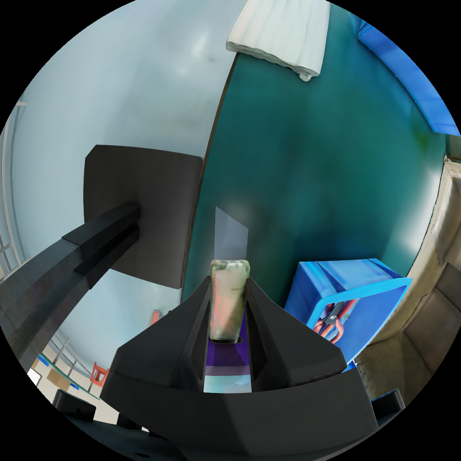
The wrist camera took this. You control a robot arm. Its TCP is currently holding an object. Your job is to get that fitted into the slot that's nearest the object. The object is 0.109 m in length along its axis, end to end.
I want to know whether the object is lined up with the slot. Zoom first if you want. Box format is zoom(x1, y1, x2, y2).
zoom(160, 270, 270, 380)
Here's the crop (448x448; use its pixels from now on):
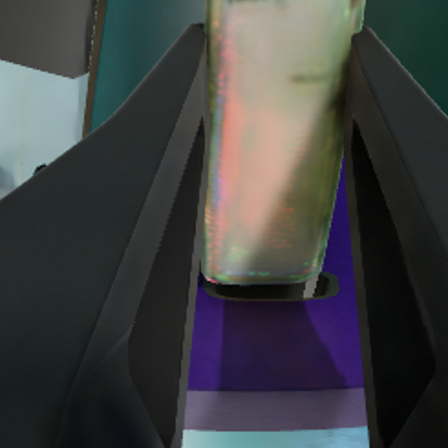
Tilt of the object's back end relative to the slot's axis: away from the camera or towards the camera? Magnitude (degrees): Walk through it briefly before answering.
Leading end at (260, 275)
50 mm back along its center line: (274, 105)
If it were straight, that would be at (283, 111)
The difference has a component of 4.4 px away from the camera
At about 4.18 px/mm, that's 4.4 / 4.18 = 1.1 mm
Its back end leans asin(1.1 / 50) = 1° that way, so its leading end points towards the camera
Final answer: 1° away
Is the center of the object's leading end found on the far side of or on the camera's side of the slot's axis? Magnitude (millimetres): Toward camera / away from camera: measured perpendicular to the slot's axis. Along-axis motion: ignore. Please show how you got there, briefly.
Leading end at (260, 275), slot at (271, 285)
Gap along the axis ≈ 6.1 mm
Pushed straight in, it lands at (258, 290)
Its miss has a component of 6.7 px towards the camera
Scale that way ≈ 3.73 px/mm
Offset = 6.7 / 3.73 = 1.8 mm
Final answer: 1.8 mm to the camera's side
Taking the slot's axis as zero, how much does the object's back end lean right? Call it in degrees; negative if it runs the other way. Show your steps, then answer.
Leading end at (260, 275)
50 mm back along its center line: (274, 105)
If it were straight, that would be at (283, 111)
The difference has a component of 9.1 px left
At about 6.19 px/mm, that's 9.1 / 6.19 = 1.5 mm
Its back end leans asin(1.5 / 50) = 2° that way, so its leading end points right
Final answer: -2
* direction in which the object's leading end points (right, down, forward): [-0.07, 0.94, 0.34]
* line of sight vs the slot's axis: 32°
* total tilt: 2°
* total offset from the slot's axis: 3.3 mm
